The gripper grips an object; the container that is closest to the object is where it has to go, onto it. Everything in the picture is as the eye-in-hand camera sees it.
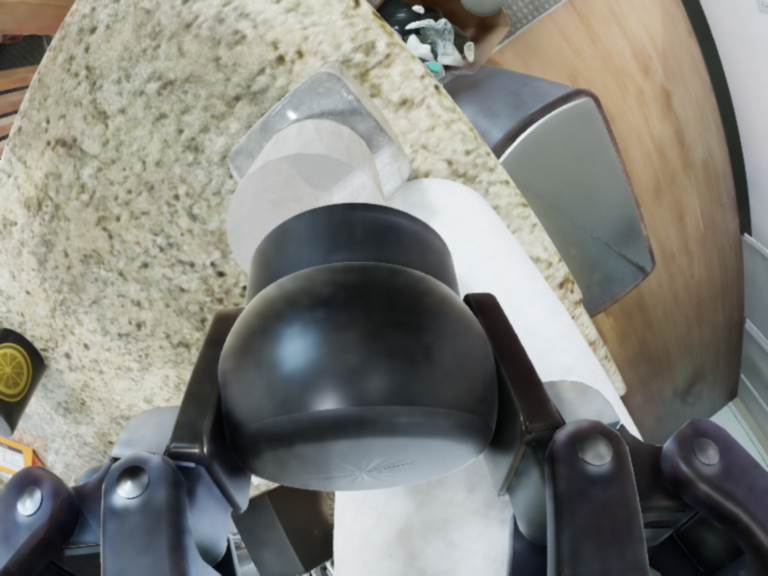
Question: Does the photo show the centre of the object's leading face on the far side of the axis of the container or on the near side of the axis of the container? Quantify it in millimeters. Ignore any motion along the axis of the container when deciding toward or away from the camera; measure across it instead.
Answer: far side, 6.2 mm

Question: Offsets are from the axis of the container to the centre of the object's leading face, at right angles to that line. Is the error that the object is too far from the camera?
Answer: Yes

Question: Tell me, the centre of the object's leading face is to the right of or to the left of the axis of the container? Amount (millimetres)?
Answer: right, 11.3 mm

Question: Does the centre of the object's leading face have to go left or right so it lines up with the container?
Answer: left

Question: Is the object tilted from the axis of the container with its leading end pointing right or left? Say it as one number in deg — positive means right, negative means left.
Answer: -1

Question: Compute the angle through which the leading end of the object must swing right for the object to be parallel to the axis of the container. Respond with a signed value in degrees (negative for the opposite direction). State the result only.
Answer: 1

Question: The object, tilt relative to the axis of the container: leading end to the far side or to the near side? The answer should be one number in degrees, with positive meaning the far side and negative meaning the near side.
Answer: -14

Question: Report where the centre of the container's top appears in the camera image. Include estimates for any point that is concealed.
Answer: x=307, y=233

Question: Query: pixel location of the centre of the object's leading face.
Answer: x=351, y=283

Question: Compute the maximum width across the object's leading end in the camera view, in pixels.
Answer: 204 px

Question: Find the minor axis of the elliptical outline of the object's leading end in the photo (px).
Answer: 137 px

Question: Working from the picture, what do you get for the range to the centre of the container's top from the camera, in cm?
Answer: 9.8 cm

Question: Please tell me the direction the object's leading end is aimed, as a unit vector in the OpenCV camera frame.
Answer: [-0.09, -0.76, 0.64]

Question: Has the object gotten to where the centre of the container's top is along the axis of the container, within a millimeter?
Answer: no

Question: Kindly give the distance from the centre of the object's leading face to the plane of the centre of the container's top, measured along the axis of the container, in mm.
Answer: 12.4 mm

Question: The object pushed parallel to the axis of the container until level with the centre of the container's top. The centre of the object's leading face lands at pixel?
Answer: x=350, y=256

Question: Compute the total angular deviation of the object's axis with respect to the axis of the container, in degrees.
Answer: 14°
